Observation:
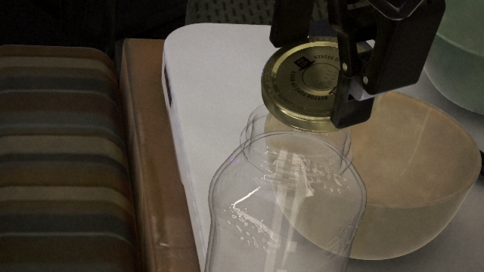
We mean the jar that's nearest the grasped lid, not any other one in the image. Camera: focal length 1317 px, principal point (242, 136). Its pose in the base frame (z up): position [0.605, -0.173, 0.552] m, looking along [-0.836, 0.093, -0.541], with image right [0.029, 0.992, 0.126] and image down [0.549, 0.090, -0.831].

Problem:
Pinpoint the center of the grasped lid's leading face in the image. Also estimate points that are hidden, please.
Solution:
(321, 89)

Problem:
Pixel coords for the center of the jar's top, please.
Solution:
(300, 126)

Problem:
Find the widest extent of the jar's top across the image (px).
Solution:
105 px

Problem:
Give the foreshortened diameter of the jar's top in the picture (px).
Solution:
55 px

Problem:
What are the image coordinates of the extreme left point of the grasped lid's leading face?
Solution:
(262, 84)

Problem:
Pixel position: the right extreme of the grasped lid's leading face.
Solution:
(382, 94)

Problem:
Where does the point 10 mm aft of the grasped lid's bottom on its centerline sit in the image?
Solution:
(321, 76)

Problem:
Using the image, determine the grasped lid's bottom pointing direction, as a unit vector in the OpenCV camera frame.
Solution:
[0.05, 0.68, 0.73]

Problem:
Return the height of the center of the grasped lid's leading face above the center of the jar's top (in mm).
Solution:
15.5 mm

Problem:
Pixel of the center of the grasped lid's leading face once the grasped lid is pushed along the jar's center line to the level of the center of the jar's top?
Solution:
(317, 112)

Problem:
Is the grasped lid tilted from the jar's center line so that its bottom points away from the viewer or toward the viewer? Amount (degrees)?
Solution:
away, 15°

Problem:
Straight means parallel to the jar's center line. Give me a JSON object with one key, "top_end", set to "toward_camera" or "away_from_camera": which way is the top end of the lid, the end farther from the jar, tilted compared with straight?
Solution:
{"top_end": "toward_camera"}

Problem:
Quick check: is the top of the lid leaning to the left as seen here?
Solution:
Yes.

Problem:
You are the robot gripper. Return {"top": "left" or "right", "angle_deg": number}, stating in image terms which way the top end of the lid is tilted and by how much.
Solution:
{"top": "left", "angle_deg": 8}

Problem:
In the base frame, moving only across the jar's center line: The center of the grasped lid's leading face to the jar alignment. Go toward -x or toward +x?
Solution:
+x

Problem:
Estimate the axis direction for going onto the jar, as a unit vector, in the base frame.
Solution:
[0.00, 0.00, -1.00]

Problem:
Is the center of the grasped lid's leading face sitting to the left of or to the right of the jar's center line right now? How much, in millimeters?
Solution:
right, 7.9 mm

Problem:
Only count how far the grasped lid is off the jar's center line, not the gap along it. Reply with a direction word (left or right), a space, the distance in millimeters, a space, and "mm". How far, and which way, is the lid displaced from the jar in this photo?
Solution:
right 7.9 mm

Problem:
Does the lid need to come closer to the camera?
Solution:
Yes.

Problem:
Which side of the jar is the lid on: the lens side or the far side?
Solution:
the far side

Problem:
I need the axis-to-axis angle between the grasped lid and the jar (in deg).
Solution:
17°
